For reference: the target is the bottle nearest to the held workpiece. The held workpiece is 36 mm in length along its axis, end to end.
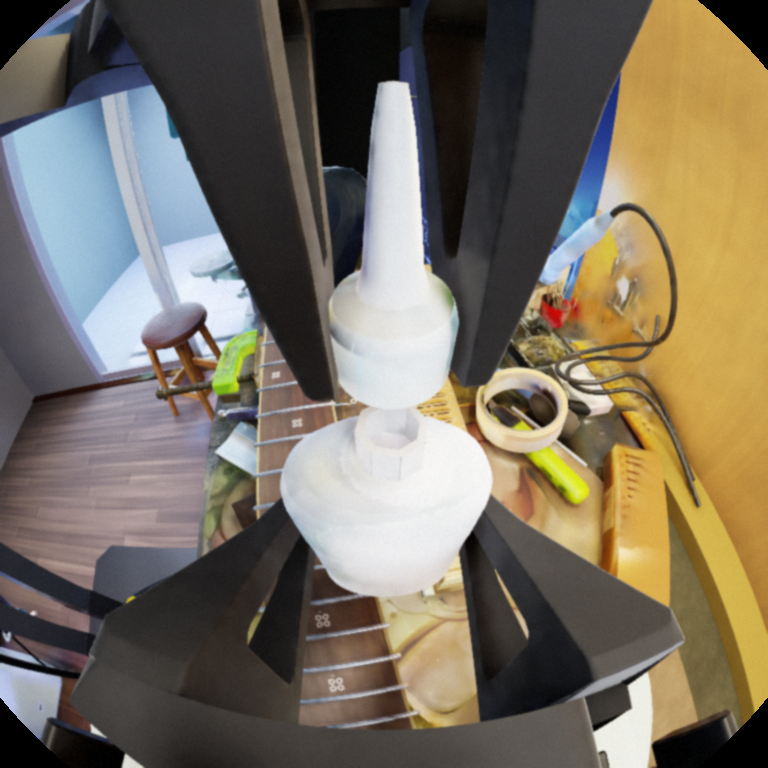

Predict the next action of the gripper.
Tilt the held workpiece's back end 8 deg away from the viewer, pivoting on its leading end. Move the held workpiece 2 mm toward the viewer. Then slide it straight on.
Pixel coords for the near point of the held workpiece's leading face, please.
(391, 409)
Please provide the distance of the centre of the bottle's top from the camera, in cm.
5.6 cm
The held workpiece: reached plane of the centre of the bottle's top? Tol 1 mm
no
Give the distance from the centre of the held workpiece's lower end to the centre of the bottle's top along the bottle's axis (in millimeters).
12 mm
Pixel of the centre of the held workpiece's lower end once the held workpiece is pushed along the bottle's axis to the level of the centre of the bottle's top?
(391, 416)
